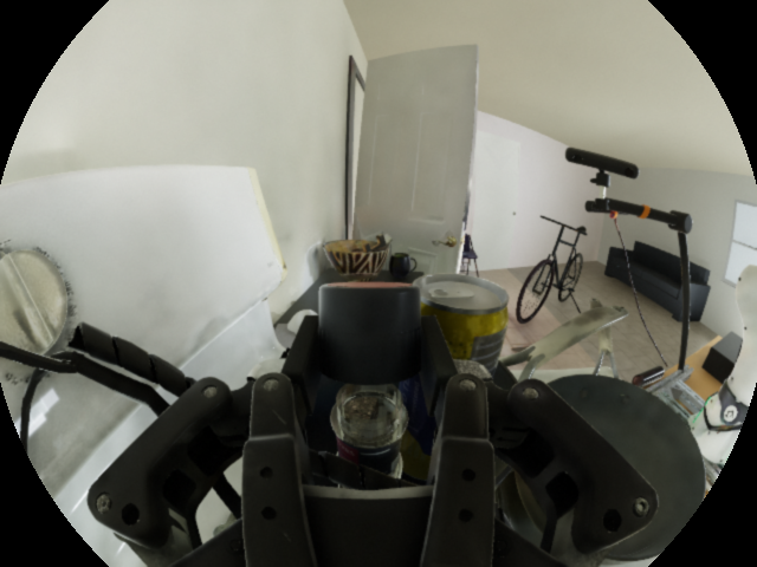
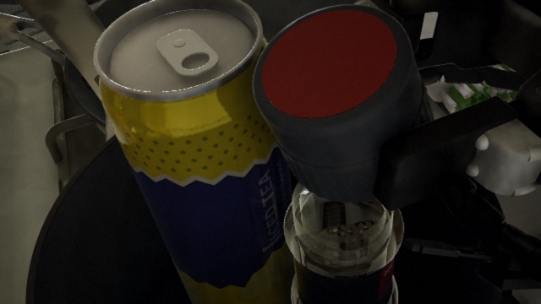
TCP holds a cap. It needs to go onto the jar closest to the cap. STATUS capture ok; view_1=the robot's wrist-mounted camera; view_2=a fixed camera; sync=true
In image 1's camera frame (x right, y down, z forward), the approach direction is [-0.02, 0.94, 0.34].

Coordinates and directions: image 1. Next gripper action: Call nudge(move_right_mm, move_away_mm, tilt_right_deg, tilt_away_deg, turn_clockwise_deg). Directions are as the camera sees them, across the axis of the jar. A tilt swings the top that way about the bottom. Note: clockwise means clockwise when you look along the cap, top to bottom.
nudge(-0.1, 5.8, 1, -17, 0)
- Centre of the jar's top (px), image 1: (369, 398)
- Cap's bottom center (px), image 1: (369, 364)
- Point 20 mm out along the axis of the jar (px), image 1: (369, 367)
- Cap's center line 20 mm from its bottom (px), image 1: (369, 318)
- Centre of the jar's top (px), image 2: (342, 199)
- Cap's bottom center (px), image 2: (358, 136)
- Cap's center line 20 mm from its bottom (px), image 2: (340, 95)
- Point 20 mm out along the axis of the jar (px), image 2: (341, 158)
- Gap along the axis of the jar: 26 mm
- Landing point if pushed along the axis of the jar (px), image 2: (357, 191)
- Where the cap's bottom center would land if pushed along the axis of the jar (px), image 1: (369, 406)

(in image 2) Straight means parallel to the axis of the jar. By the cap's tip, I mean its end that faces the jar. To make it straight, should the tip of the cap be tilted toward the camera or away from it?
The tip should be tilted 10.0° toward the camera.

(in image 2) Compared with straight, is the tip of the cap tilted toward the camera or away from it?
The tip is tilted 10.0° away from the camera.
